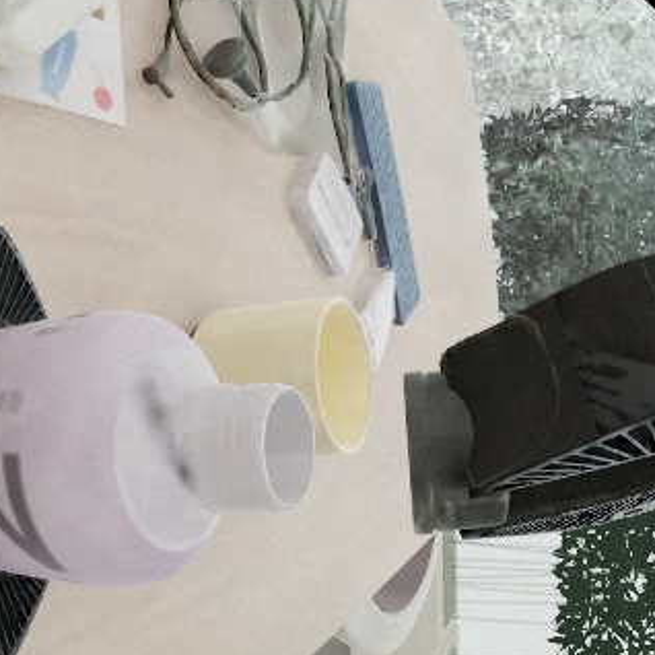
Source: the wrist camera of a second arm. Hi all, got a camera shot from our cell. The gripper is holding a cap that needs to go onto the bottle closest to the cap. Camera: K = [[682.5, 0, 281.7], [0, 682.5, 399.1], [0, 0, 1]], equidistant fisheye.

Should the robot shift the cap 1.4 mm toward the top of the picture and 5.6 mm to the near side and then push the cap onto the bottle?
Not yet. Swing the cap's rear end 3 deg toward the bottom of the picture and 15 deg to the near side, pivoting on its leading end. Then make that move, and slide it straight on.
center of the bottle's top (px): (290, 447)
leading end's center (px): (409, 453)
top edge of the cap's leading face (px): (402, 372)
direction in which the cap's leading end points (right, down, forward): [-0.98, 0.08, 0.19]
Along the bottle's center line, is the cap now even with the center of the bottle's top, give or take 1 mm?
no
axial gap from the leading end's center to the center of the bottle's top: 22.1 mm
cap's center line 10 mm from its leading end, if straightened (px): (460, 452)
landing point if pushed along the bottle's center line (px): (302, 454)
